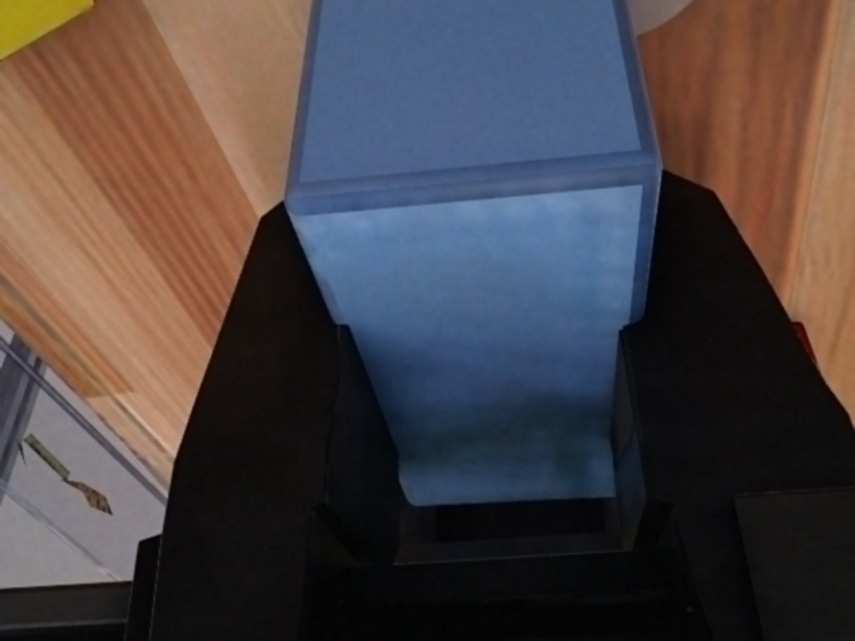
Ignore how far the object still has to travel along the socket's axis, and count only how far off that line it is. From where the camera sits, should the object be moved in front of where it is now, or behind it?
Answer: in front
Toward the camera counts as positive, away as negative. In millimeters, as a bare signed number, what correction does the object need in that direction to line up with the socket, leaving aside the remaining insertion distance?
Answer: 1
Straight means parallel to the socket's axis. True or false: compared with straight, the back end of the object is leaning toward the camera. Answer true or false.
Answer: true
